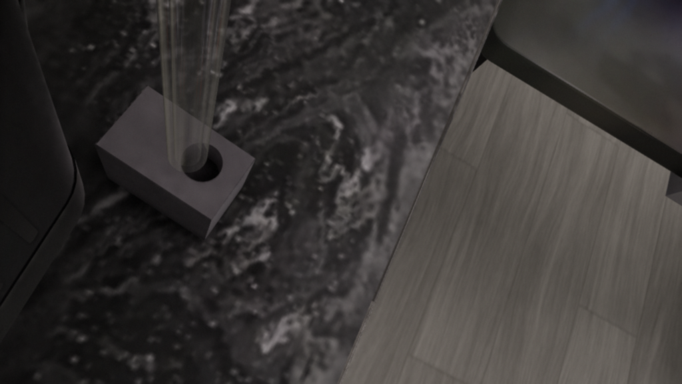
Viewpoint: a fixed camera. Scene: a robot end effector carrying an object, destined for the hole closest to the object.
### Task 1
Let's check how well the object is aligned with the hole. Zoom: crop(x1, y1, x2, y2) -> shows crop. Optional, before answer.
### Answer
crop(120, 100, 240, 220)
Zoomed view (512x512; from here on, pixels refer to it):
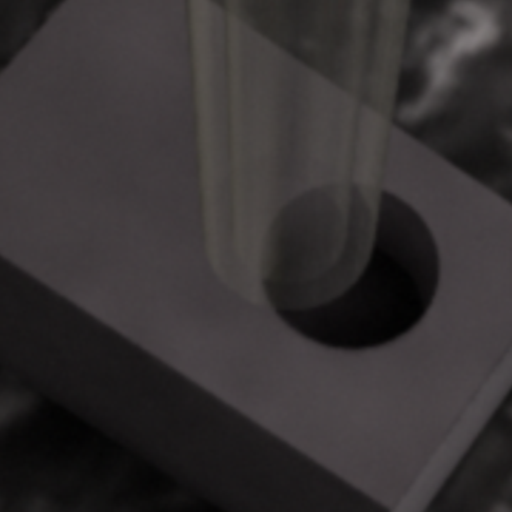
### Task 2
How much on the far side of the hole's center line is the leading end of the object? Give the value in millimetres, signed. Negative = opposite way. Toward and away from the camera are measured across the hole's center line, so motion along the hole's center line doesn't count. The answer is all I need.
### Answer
-2
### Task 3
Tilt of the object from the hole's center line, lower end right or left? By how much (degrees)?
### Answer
right, 1 deg
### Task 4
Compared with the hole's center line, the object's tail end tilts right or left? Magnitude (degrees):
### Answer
left, 1 deg
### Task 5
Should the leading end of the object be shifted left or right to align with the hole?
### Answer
right
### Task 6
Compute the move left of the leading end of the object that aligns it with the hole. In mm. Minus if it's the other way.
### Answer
-4
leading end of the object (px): [289, 231]
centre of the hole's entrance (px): [350, 264]
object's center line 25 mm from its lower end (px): [295, 68]
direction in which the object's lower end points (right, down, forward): [-0.29, 0.26, 0.92]
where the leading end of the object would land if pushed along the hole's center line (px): [284, 282]
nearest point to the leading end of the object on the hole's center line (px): [359, 212]
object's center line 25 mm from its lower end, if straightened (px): [302, 70]
